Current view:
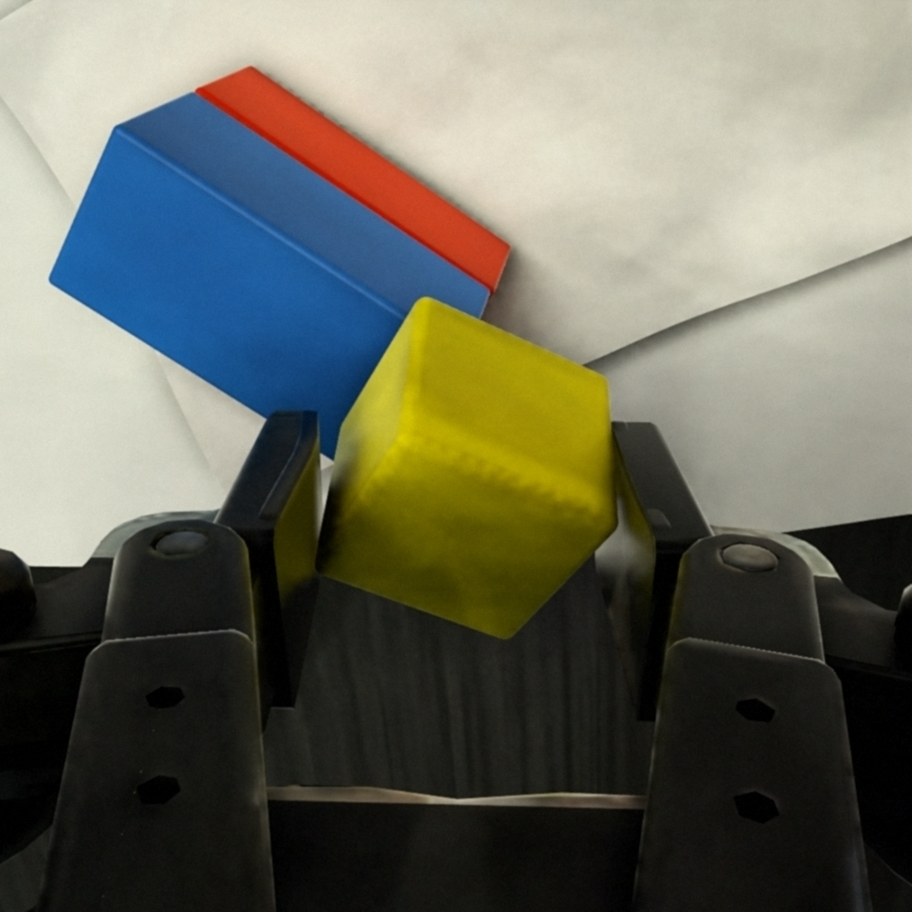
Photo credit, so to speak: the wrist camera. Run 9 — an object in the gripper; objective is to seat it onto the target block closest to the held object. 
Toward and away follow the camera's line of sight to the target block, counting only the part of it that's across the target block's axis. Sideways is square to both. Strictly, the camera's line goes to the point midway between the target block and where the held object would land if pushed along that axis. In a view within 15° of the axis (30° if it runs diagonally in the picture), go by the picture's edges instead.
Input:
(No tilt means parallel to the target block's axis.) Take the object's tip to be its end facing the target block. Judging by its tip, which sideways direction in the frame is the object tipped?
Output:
Left
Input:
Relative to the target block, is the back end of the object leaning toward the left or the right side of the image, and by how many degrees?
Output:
Toward the right side, 13.0 degrees
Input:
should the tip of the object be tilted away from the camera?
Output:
yes
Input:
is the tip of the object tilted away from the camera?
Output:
no
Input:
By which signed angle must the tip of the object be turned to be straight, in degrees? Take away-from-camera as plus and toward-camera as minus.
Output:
+11.2°
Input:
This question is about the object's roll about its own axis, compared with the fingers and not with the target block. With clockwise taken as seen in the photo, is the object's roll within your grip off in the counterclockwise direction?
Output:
No
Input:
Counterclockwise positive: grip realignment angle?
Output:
+26.4°
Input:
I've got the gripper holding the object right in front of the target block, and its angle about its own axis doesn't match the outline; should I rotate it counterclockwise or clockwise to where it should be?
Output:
Rotate it 3.5° clockwise.
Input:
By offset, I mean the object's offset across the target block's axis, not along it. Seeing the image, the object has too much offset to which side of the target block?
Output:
The right
